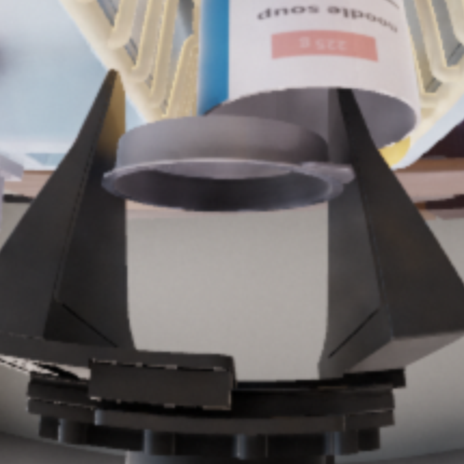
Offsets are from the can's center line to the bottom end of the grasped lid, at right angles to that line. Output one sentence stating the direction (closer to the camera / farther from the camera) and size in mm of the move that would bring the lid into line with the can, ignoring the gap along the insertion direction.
Move it 4 mm closer to the camera.
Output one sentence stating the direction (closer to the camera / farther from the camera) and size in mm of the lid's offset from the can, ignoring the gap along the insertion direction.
The lid is 4 mm farther from the camera.
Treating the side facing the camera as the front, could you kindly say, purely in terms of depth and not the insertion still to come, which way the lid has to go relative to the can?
Toward the front
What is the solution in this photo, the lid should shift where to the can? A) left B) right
B
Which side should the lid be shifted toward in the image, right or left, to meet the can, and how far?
Right, 24 mm
